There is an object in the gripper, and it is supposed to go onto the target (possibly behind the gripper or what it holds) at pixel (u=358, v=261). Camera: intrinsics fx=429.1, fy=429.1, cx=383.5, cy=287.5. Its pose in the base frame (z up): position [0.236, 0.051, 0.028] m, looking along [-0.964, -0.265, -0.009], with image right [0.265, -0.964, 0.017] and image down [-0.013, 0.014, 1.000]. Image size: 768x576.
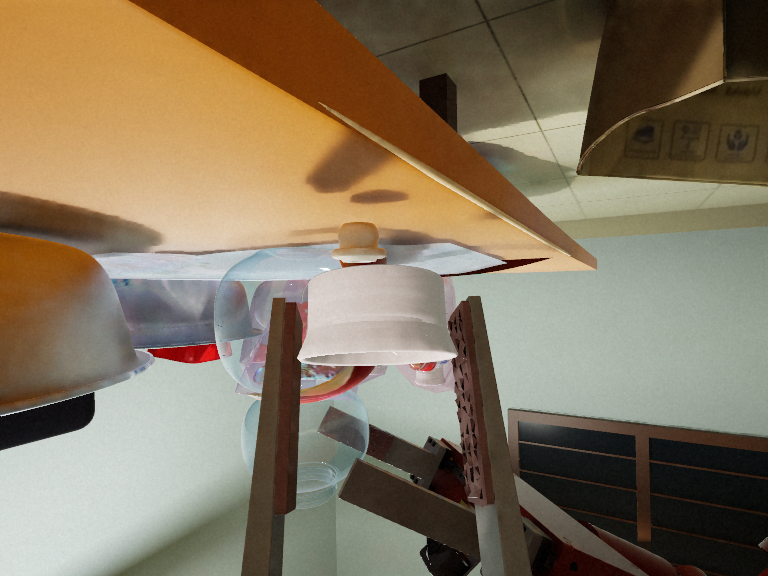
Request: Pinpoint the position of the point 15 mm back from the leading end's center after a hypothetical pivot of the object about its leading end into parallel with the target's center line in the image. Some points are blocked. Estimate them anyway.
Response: [377, 332]

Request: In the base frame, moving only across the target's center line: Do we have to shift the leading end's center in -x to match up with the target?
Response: Yes

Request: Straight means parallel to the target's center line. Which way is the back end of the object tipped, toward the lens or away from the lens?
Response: Toward the lens

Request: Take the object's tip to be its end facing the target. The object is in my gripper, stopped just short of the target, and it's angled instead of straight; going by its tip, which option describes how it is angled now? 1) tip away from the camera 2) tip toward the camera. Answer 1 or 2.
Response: 1

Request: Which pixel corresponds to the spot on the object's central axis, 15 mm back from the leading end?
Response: [377, 332]

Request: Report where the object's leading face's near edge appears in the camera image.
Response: [377, 264]

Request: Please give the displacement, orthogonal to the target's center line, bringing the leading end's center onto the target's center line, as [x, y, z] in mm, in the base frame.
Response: [-3.0, 4.7, 0.0]

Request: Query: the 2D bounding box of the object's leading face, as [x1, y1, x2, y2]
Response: [308, 264, 443, 299]

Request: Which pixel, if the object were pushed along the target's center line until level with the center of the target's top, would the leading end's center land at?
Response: [375, 261]

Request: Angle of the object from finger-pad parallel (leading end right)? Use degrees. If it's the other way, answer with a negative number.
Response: 0

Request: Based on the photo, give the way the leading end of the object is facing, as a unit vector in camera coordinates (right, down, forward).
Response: [-0.03, -0.97, 0.25]

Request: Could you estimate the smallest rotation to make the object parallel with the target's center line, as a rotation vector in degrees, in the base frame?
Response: [3, -14, 0]

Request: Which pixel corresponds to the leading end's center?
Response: [376, 284]

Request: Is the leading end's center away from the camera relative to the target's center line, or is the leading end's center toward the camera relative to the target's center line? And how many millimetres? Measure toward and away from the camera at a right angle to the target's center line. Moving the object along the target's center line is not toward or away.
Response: Can't tell exactly from this view: probably between 8 mm toward and 10 mm away. I'd look again from closer, or from another side.

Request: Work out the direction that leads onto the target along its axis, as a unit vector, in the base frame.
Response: [0.00, 0.00, -1.00]
